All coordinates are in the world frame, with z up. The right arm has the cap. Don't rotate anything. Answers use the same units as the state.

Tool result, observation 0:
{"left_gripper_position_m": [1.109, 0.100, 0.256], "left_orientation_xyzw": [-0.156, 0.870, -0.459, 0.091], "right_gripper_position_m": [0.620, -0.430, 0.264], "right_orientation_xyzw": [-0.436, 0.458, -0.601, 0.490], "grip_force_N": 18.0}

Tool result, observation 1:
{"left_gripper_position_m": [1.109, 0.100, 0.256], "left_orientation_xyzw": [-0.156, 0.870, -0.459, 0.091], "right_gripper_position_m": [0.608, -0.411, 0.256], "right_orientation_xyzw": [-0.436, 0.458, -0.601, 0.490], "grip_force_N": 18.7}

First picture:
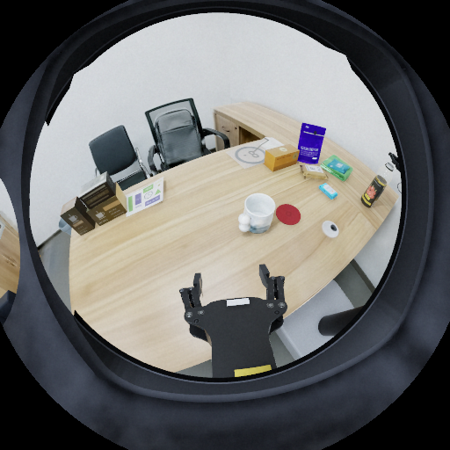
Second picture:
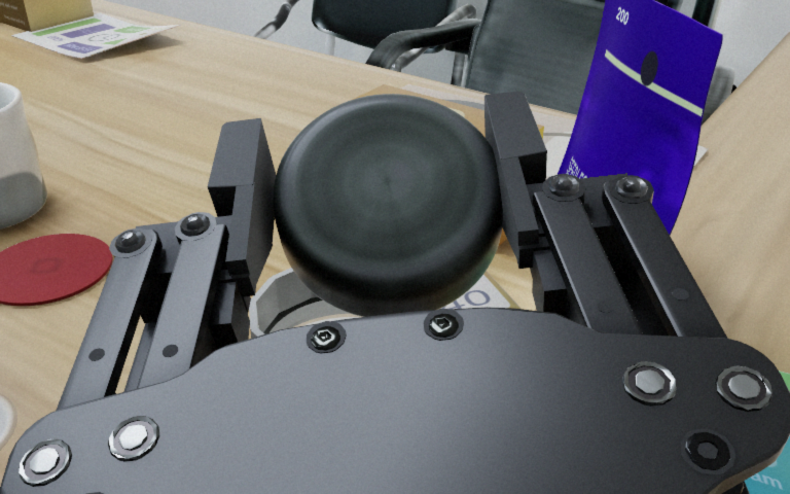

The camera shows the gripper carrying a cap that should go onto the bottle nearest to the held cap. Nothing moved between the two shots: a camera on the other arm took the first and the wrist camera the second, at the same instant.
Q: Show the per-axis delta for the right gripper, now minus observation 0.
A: [-0.012, 0.019, -0.008]
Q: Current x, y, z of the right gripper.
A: [0.608, -0.411, 0.256]
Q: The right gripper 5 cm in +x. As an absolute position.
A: [0.658, -0.411, 0.256]
